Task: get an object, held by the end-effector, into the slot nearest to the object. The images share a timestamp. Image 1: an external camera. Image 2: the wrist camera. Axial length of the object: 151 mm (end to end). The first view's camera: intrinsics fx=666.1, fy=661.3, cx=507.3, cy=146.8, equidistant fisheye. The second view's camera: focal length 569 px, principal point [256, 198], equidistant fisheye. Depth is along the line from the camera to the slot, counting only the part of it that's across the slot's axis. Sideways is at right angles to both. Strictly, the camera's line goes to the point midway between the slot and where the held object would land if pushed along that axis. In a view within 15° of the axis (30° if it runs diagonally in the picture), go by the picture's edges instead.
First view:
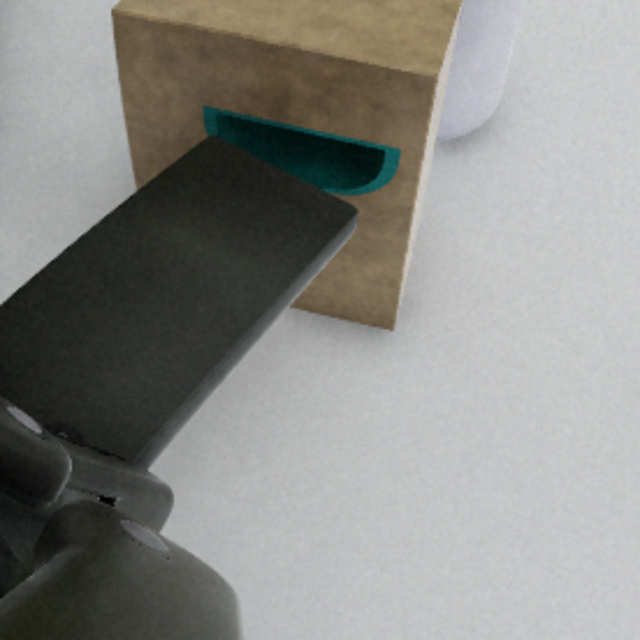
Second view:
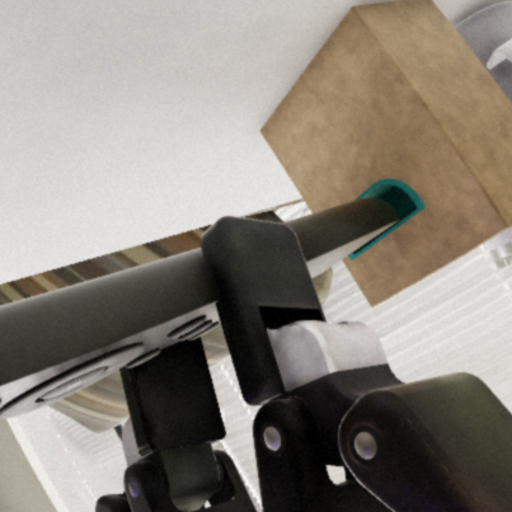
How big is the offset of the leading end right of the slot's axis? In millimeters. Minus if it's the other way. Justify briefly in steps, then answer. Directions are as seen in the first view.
Leading end at [282, 192], slot at [297, 157]
Gap along the axis ≈ 12.6 mm
Pushed straight in, it lands at [300, 156]
Its miss has a component of 2.2 px right
Scale that way ≈ 4.53 px/mm
Offset = 2.2 / 4.53 = 0.5 mm
Answer: 0.5
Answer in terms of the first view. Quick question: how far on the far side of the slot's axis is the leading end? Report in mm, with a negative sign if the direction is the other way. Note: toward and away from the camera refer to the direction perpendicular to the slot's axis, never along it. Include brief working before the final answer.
The first view: leading end at [282, 192], slot at [297, 157]
The second view: leading end at [348, 230], slot at [372, 215]
Let g be the gap along the axis, d the offset away from the first view's camera, and s the offset to the right in the first view
s ≈ 0.5 mm
In the first view it looks 8.0 mm out along the axis: 0.68 g + 0.74 d = 8.0
In the second view it looks 0.6 mm across the axis (down is positive): -0.98 d - 0.21 s = 0.6
Solving: g = 12.5 mm, d = -0.7 mm
Answer: -0.7
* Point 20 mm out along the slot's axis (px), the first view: [267, 218]
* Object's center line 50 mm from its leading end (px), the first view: [110, 359]
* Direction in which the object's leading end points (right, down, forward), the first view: [0.37, -0.51, 0.78]
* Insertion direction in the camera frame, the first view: [0.06, -0.59, 0.80]
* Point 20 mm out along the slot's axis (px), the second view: [333, 236]
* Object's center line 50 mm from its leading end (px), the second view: [257, 266]
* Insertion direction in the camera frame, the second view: [0.76, -0.32, 0.57]
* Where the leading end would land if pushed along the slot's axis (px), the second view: [372, 218]
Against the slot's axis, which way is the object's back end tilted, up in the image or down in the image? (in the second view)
Up
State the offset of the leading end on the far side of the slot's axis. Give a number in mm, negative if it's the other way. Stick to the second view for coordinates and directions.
0.6
